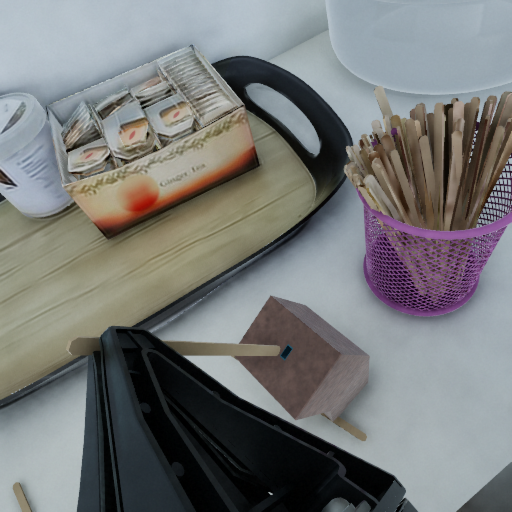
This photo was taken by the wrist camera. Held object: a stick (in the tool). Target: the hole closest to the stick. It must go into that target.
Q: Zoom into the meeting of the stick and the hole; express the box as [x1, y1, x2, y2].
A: [220, 300, 320, 400]
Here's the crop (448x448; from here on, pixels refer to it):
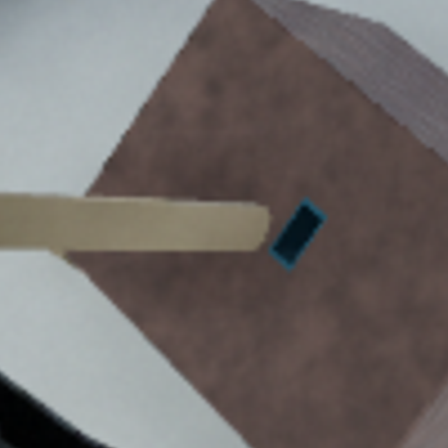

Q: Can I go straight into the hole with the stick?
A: No. Turn the stick 20° clockwise, as seen from its back end. Then guide it straight in.
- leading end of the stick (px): (262,227)
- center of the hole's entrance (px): (297,234)
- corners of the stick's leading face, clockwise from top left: (263,204), (273,208), (261,250), (251,246)
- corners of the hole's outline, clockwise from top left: (303,202), (322,219), (291,265), (272,248)
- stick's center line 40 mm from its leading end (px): (44,221)
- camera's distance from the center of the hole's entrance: 20.0 cm
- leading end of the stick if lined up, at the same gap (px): (259,232)
